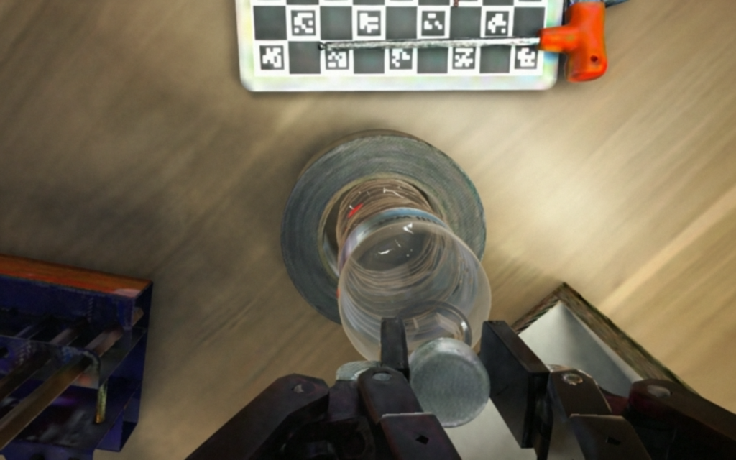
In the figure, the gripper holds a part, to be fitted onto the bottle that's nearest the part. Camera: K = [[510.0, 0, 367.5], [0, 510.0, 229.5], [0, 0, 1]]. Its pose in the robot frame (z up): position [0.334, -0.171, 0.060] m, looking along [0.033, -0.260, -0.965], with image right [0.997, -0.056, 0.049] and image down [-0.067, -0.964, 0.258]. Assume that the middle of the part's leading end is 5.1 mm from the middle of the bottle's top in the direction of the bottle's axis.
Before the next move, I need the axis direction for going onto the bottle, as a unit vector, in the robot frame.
[0.00, 0.00, -1.00]
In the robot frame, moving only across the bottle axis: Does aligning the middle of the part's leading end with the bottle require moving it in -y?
No
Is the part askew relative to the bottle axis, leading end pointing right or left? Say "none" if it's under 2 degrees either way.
none
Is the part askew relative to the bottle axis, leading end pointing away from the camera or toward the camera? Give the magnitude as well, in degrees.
2.0 degrees away
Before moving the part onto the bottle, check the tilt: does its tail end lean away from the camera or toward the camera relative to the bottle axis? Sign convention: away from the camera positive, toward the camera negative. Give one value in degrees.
-2.0
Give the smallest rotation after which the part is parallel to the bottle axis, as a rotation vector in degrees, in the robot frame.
[2, 0, 0]
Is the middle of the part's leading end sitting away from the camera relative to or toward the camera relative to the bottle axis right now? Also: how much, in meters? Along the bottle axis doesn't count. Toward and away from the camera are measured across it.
0.006 m away
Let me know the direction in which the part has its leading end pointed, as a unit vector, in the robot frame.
[0.00, -0.04, -1.00]
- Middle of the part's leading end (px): (443, 375)
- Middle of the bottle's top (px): (433, 351)
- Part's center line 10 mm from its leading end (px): (449, 391)
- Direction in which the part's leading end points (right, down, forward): [-0.05, -0.22, 0.97]
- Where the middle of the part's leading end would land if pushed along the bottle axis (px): (440, 367)
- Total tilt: 2.2 degrees
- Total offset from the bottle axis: 0.006 m
